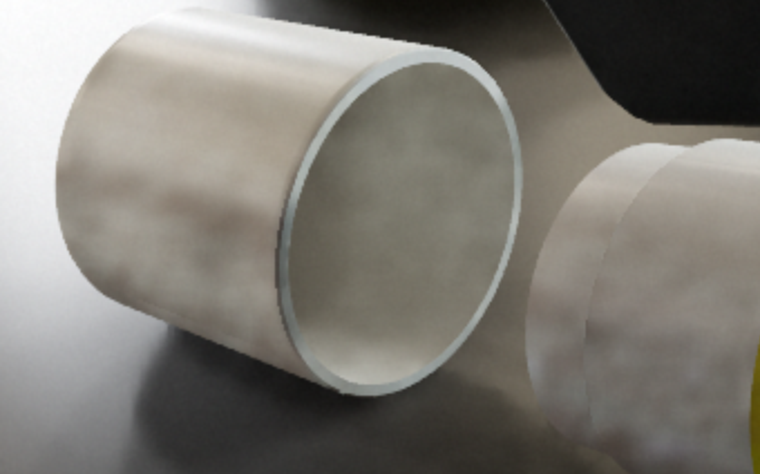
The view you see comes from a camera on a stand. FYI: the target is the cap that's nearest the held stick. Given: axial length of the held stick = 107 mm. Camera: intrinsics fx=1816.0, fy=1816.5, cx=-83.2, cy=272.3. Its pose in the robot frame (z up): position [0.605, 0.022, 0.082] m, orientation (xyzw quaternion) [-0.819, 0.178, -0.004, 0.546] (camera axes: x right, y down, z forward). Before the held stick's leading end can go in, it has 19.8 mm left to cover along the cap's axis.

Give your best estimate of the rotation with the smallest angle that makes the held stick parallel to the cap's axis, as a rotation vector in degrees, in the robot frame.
[4, 1, 1]
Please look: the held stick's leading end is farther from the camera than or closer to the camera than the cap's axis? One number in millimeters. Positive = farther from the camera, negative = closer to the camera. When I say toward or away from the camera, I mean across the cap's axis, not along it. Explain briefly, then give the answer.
Leading end at (625, 296), cap at (406, 226)
Gap along the axis ≈ 19.8 mm
Pushed straight in, it lands at (423, 238)
Its miss has a component of 19.5 px farther from the camera
Scale that way ≈ 7.48 px/mm
Offset = 19.5 / 7.48 = 2.6 mm
Answer: 2.6
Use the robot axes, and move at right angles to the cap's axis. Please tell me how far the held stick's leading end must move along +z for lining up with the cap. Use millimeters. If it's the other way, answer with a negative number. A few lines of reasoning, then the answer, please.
Move down in the image ≈ -0.6 mm, along [-0.51, -0.16, -0.84]
Move farther from the camera ≈ -2.6 mm, along [0.80, 0.26, -0.54]
z: -0.6 × -0.84 + -2.6 × -0.54 = 1.9 mm
Answer: 1.9
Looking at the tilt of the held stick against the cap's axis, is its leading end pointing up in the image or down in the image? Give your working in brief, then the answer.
Leading end at (625, 296)
10 mm back along its center line: (742, 323)
If it were straight, that would be at (745, 331)
The difference has a component of 6.6 px up in the image
At about 13.86 px/mm, that's 6.6 / 13.86 = 0.5 mm
Its tail end leans asin(0.5 / 10) = 3° that way, so its leading end points down in the image
Answer: Down
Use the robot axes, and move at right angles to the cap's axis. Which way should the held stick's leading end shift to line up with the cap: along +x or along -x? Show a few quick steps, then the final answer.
Move down in the image ≈ -0.6 mm, along [-0.51, -0.16, -0.84]
Move farther from the camera ≈ -2.6 mm, along [0.80, 0.26, -0.54]
x: -0.6 × -0.51 + -2.6 × 0.8 = -1.8 mm
Answer: -x
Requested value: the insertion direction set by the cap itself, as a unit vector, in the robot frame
[-0.30, 0.95, 0.00]
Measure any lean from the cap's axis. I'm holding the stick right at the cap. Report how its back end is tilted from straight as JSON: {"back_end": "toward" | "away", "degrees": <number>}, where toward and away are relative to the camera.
{"back_end": "toward", "degrees": 3}
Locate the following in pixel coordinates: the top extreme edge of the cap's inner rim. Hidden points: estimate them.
(457, 65)
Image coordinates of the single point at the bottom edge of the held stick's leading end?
(583, 446)
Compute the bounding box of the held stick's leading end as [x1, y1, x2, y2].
[520, 142, 721, 446]
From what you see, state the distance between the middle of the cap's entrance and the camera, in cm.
15.9 cm
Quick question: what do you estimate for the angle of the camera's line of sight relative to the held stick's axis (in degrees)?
55
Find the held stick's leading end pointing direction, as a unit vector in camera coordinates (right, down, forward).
[-0.53, -0.19, 0.83]
